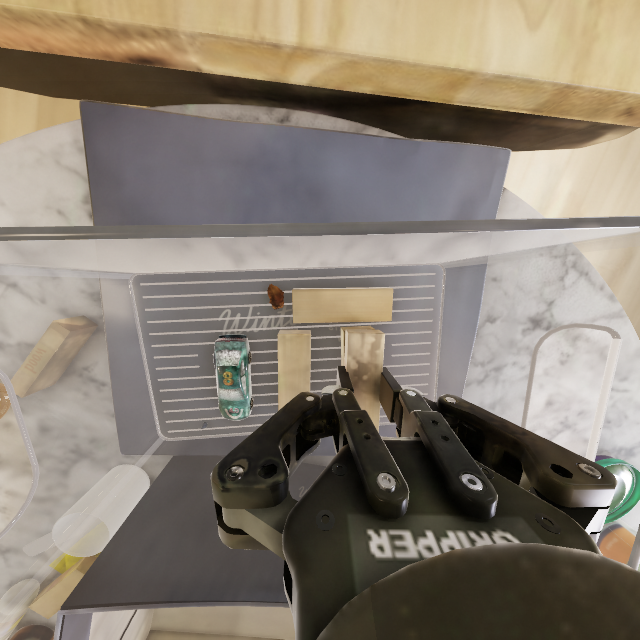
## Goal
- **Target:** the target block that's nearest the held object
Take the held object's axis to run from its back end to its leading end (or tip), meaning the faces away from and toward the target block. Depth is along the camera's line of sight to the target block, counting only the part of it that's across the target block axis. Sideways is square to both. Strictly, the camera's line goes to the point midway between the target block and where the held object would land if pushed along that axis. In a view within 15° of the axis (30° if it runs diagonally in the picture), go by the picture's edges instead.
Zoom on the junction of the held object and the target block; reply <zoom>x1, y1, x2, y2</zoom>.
<zoom>250, 280, 430, 460</zoom>
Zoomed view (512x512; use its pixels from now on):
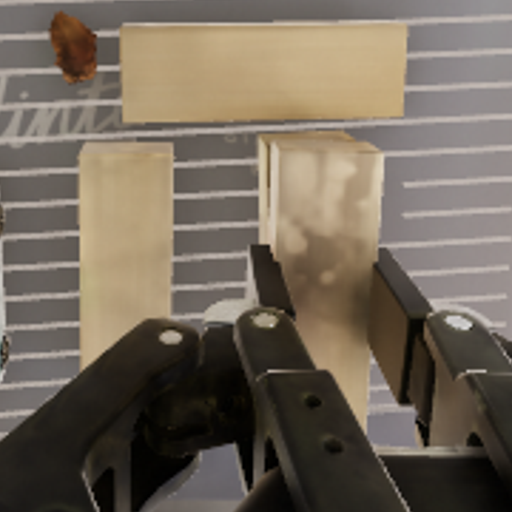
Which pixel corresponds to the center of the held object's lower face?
[312, 277]
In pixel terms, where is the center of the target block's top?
[312, 274]
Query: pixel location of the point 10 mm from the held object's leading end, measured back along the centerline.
[320, 293]
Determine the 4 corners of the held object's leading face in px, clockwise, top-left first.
[271, 139], [367, 141], [351, 408], [260, 407]
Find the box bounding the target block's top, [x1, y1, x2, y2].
[264, 139, 359, 398]
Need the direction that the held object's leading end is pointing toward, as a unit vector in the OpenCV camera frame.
[-0.02, -0.13, 0.99]
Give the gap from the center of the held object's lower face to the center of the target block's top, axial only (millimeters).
6 mm
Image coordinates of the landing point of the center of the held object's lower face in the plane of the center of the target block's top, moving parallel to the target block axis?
[307, 267]
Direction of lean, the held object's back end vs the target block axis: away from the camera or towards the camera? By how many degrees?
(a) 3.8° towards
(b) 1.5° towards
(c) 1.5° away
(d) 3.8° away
a
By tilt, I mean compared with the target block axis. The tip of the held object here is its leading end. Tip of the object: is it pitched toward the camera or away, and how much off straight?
Away, 3.8°
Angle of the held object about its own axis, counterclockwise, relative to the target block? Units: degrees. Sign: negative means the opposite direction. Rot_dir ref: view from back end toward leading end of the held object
-3.5
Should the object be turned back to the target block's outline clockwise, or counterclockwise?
counterclockwise
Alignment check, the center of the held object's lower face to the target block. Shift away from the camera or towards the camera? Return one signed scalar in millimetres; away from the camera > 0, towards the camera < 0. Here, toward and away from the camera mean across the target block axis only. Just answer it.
2
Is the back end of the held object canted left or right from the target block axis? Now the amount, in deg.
Left, 0.7°
